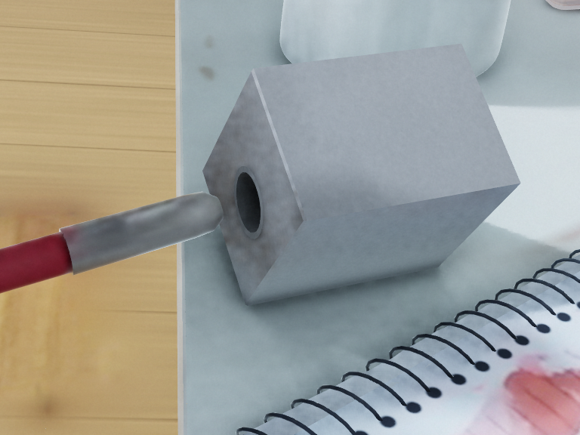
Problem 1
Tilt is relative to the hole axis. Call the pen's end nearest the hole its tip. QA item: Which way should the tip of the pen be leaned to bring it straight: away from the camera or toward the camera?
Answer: The tip should be leaned 5° away from the camera.

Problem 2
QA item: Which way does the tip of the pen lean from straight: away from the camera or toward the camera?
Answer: The tip leans 5° toward the camera.

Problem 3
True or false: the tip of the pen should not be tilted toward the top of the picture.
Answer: True
